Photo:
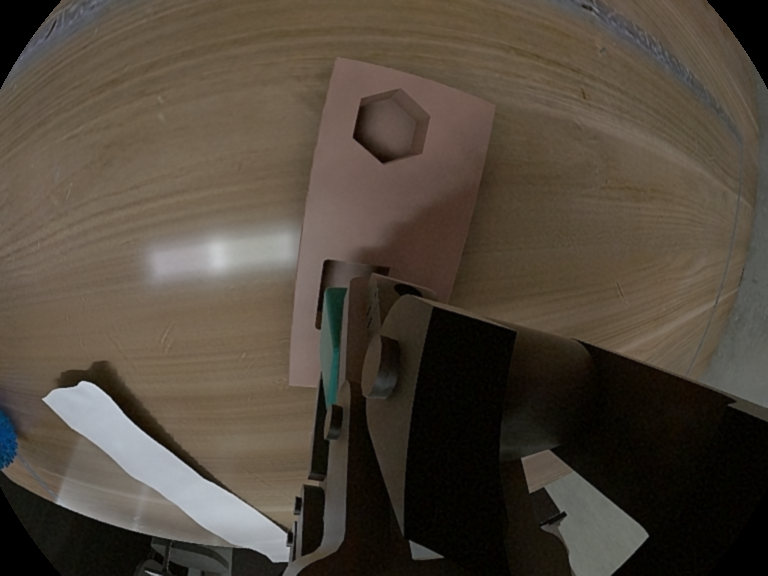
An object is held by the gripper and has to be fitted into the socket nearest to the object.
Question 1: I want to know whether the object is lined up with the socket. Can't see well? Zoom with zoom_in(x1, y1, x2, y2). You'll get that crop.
zoom_in(250, 180, 440, 370)
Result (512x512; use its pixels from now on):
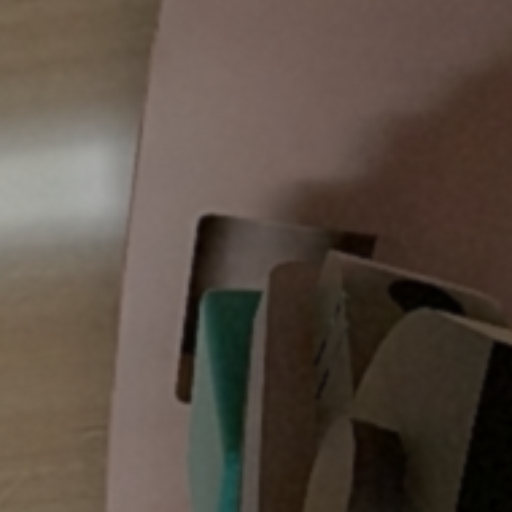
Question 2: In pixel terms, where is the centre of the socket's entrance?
(289, 323)
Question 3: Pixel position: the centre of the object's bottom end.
(306, 381)
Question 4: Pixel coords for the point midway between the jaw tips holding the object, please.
(320, 472)
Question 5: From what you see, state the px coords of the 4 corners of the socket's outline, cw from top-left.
(199, 212), (410, 240), (368, 418), (174, 402)
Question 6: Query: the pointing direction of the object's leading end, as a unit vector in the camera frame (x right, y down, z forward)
[-0.24, -0.55, 0.80]
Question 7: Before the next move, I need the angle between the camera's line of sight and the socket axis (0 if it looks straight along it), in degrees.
25
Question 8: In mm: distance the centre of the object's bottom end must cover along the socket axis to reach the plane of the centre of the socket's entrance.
16.1 mm
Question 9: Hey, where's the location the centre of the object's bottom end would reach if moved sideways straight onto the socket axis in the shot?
(306, 380)
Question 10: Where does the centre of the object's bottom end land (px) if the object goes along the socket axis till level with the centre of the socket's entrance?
(289, 324)
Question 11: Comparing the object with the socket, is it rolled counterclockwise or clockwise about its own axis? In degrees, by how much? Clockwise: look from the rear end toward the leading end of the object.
3° counterclockwise
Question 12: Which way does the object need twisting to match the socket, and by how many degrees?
Clockwise, 3°
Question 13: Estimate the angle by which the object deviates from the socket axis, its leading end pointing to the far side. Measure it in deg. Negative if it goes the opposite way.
-12
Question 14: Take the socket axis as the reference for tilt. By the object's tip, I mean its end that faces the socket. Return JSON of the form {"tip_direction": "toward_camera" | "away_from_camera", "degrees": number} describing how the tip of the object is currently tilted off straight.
{"tip_direction": "toward_camera", "degrees": 12}
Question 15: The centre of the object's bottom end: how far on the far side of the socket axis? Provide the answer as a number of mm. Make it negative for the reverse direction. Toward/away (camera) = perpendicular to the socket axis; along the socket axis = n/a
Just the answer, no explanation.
0.1
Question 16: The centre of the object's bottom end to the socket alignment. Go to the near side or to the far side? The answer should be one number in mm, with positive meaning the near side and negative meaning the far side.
0.1
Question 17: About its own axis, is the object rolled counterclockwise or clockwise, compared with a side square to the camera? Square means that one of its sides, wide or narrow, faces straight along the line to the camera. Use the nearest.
Clockwise
